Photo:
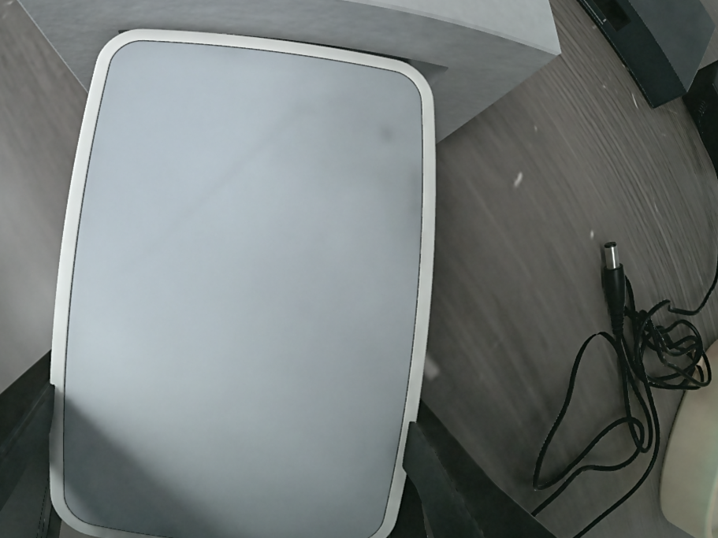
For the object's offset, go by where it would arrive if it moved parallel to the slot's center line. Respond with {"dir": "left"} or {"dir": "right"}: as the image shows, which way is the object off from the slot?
{"dir": "left"}

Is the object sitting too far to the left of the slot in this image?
Yes

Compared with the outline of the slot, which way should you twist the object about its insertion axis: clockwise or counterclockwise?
Twist it counterclockwise.

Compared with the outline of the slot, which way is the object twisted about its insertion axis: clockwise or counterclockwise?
It's twisted clockwise.

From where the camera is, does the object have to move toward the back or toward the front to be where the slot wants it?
back

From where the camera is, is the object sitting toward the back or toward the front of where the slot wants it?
front
